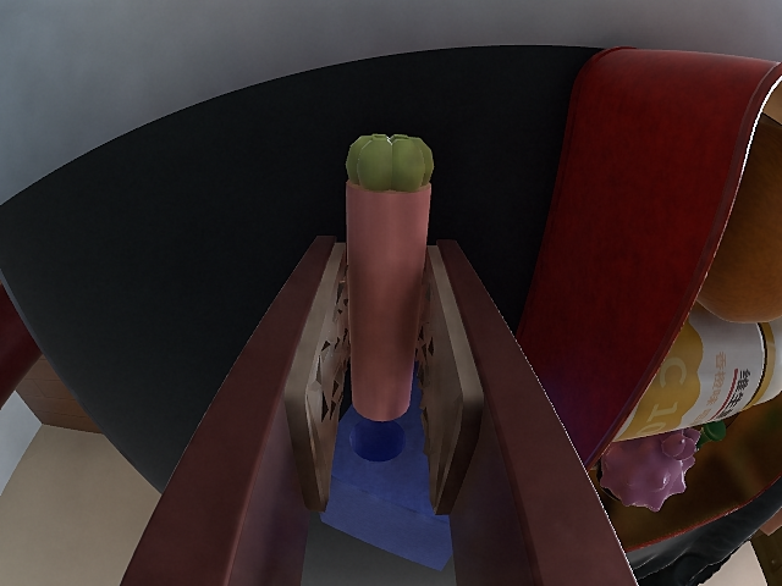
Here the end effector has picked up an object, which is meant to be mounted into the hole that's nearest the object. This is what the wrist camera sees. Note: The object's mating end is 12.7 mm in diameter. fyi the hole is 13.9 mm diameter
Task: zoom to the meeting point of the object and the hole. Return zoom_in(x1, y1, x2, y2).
zoom_in(180, 190, 560, 570)
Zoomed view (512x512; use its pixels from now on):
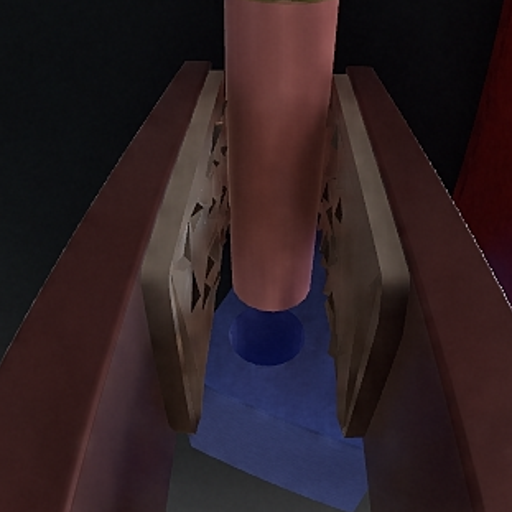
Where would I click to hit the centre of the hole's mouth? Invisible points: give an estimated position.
(267, 334)
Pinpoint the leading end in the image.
(271, 288)
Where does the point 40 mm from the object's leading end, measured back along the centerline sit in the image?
(279, 54)
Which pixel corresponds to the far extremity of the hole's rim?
(268, 305)
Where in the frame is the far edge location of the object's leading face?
(272, 261)
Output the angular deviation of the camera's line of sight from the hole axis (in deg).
35°
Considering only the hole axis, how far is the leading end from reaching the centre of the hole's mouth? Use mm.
14.0 mm
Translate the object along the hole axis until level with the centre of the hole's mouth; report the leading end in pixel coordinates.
(269, 336)
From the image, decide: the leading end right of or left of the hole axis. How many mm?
right, 0.4 mm
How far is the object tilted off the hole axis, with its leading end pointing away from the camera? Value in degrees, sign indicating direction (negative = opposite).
-3
